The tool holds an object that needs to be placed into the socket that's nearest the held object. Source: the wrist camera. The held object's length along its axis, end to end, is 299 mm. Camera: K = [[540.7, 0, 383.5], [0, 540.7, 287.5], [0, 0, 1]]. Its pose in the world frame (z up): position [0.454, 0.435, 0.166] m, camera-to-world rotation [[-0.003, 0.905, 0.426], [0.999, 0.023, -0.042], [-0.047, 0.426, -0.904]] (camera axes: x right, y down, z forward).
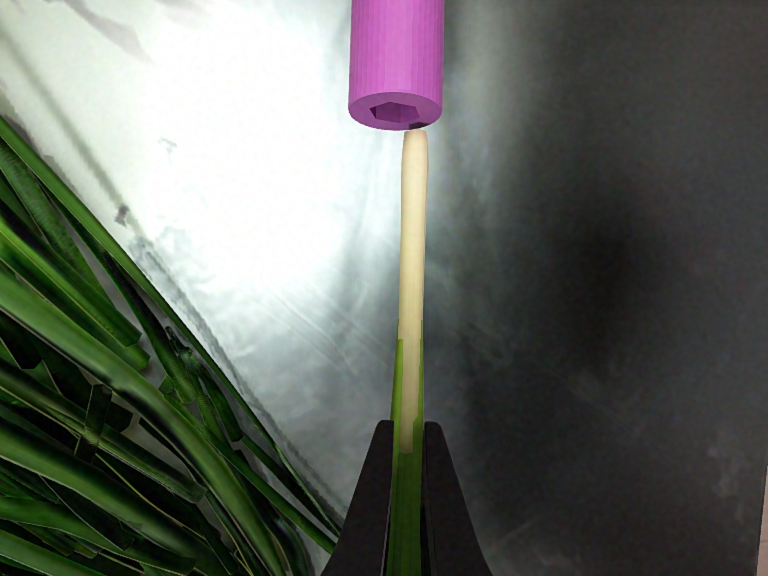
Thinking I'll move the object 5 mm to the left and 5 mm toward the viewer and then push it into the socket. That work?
Yes. It's already straight, so go ahead.
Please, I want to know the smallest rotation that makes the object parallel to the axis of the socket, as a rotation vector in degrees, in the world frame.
[0, 0, 0]
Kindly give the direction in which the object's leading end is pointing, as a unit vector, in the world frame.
[-0.86, 0.01, -0.51]
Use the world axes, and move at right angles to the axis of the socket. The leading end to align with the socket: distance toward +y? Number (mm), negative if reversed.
-5
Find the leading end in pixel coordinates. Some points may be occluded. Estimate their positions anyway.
(416, 128)
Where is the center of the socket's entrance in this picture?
(395, 113)
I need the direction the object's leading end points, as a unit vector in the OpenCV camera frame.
[0.03, -1.00, 0.09]
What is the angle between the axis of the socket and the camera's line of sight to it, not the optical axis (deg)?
67°
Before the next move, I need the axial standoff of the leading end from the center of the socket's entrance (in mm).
2 mm
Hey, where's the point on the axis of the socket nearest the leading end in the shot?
(394, 120)
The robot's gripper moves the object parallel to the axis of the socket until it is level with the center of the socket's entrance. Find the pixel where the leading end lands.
(416, 121)
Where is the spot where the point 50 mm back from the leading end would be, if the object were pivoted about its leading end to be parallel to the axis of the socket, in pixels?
(411, 336)
